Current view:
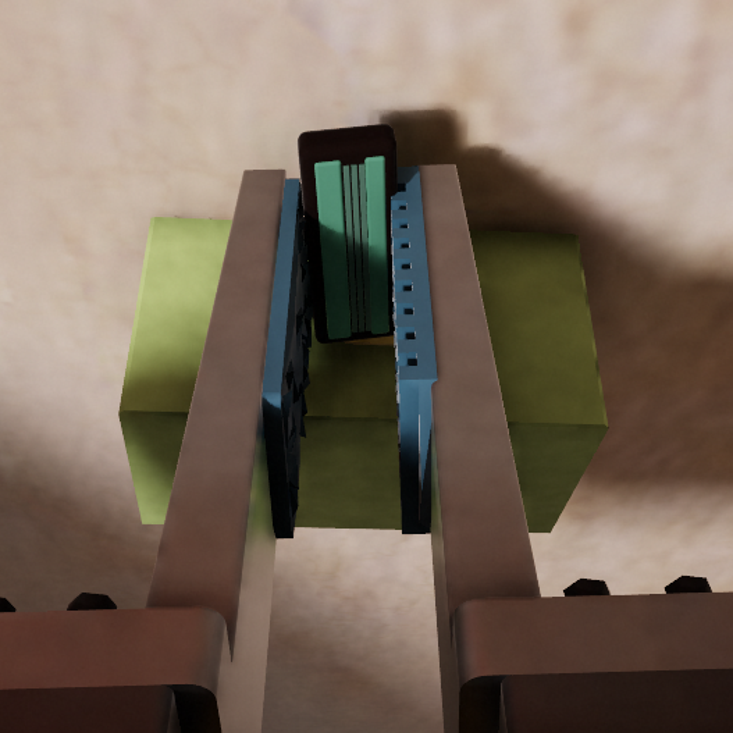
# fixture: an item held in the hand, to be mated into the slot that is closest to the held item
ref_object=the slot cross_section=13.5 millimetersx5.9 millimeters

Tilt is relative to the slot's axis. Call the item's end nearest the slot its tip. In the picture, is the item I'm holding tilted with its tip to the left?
No
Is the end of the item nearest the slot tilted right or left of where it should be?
right
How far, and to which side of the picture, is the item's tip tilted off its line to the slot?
7° to the right
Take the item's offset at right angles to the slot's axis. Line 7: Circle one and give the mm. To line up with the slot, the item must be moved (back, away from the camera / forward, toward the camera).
Back, away from the camera, 3.4 mm
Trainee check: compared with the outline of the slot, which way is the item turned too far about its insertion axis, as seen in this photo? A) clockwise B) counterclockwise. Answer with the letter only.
B
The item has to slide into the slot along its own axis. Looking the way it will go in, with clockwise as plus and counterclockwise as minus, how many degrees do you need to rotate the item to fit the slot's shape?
+6°
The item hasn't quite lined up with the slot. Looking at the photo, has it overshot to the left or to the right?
It has overshot to the left.
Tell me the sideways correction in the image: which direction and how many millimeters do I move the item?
Right, 3.4 mm
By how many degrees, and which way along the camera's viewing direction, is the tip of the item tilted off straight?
7° toward the camera
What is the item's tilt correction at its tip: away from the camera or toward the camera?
The tip needs 7° away from the camera.
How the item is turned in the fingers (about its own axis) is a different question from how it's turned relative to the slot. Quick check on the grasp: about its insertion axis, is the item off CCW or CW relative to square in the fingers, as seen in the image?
CCW
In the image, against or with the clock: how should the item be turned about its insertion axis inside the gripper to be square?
with the clock
